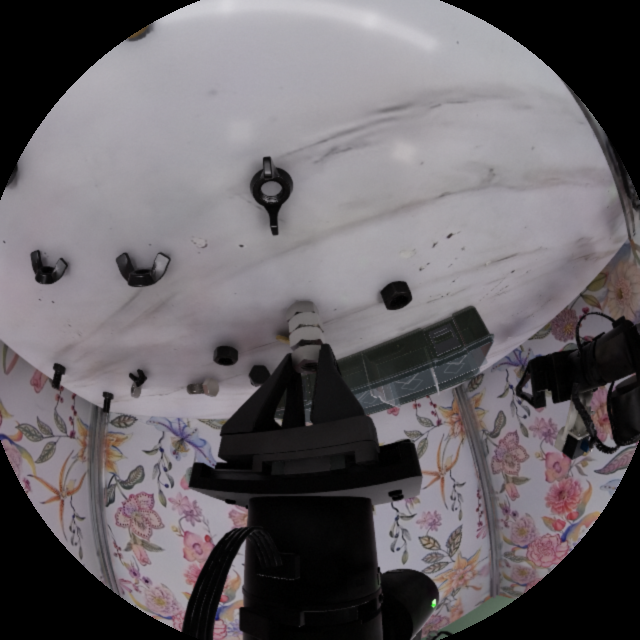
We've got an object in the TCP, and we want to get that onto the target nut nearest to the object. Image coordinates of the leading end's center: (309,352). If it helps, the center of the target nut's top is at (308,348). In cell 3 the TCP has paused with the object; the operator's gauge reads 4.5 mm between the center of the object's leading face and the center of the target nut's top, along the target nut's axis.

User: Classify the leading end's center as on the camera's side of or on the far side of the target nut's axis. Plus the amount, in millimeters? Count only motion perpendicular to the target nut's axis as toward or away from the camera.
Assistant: camera's side, 3 mm

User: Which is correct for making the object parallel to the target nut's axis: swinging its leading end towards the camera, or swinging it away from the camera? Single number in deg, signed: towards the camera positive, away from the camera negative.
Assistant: 1
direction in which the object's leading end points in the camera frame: [-0.14, -0.82, 0.56]
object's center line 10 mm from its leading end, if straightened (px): (311,365)
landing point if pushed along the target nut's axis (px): (308,346)
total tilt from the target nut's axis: 1°
